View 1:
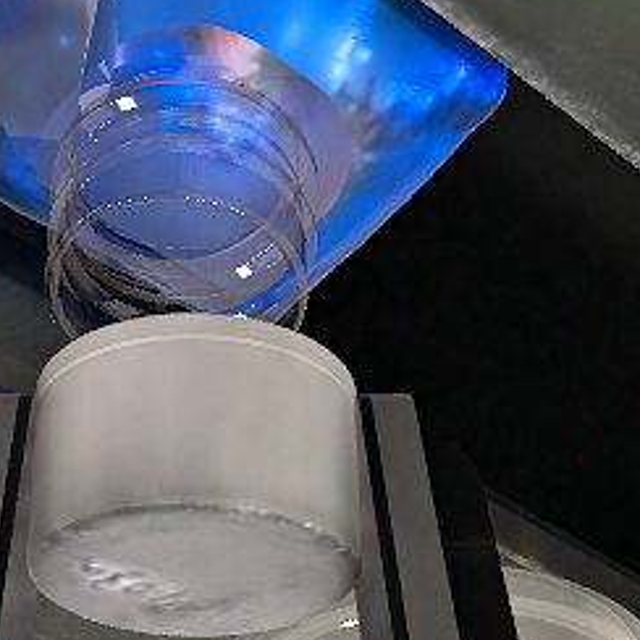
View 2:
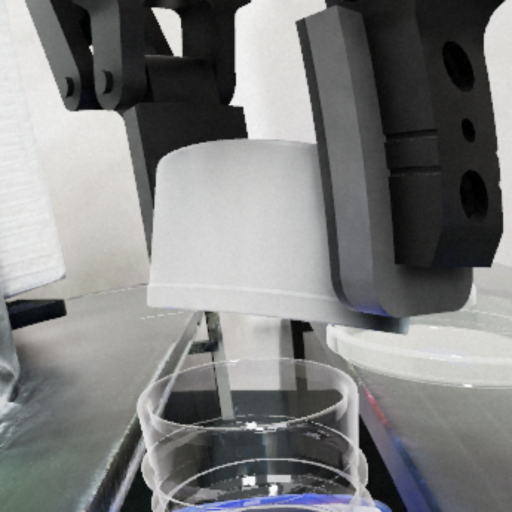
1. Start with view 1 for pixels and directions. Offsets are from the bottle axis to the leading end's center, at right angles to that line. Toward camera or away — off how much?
9.7 mm away from the camera.

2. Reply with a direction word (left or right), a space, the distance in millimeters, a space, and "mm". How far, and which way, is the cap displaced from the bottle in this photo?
right 3.1 mm

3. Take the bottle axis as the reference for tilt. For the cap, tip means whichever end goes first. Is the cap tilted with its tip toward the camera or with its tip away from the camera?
It's tilted 14° with its tip toward the camera.
